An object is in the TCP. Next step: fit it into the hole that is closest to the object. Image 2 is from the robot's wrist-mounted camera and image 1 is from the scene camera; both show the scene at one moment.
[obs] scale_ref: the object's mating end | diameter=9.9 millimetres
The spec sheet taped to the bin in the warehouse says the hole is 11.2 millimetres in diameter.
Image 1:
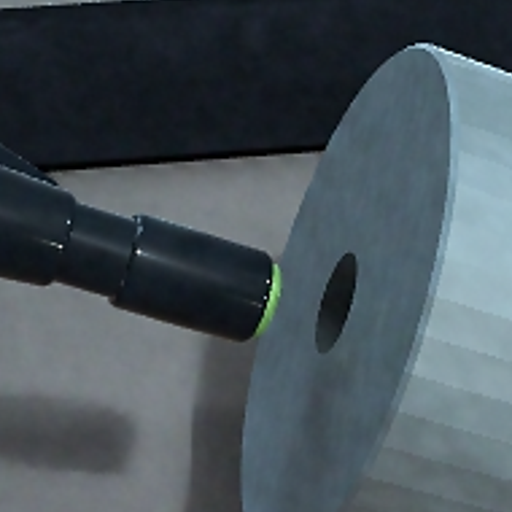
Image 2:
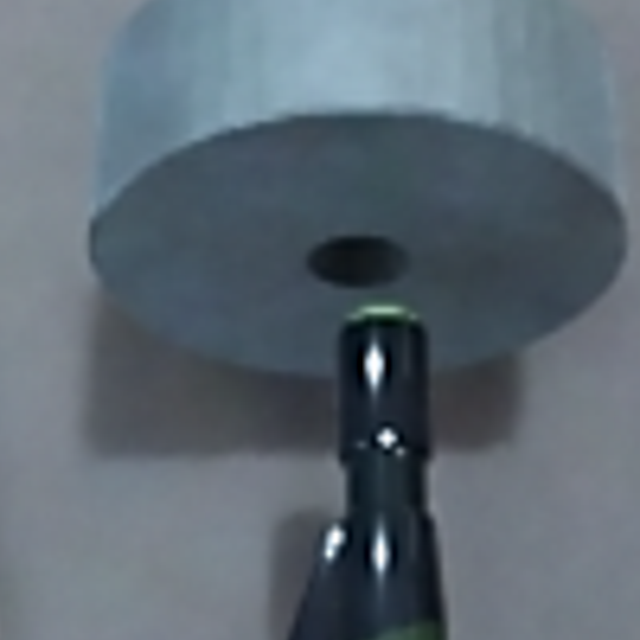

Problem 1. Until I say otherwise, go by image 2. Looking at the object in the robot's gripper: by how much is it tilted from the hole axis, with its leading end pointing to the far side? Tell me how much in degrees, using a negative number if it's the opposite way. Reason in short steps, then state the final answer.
If it were straight, the object would be seen about 62° from end-on
It's seen about 62° from end-on
Its back end leans 62 - 62 = 0°
=> 0

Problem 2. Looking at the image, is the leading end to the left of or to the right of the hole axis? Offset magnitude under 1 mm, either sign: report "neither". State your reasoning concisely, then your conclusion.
Leading end at (382, 319), hole at (358, 262)
Gap along the axis ≈ 6.9 mm
Pushed straight in, it lands at (380, 261)
Its miss has a component of 22.2 px right
Scale that way ≈ 9.56 px/mm
Offset = 22.2 / 9.56 = 2.3 mm
=> Right
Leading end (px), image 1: (272, 303)
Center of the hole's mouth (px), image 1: (335, 303)
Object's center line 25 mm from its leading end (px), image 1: (33, 232)
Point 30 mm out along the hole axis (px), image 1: (55, 218)
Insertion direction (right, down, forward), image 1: [0.90, 0.25, 0.36]
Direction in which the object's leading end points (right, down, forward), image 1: [0.90, 0.25, 0.36]
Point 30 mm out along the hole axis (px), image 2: (362, 530)
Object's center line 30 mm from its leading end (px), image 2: (388, 597)
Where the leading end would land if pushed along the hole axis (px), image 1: (334, 321)

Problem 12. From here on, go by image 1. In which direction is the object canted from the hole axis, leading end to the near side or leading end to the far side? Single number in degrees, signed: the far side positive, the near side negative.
0

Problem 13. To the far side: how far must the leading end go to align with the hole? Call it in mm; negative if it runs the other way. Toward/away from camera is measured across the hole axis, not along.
1.3

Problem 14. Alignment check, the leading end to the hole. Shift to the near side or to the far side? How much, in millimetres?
Far side, 1.3 mm
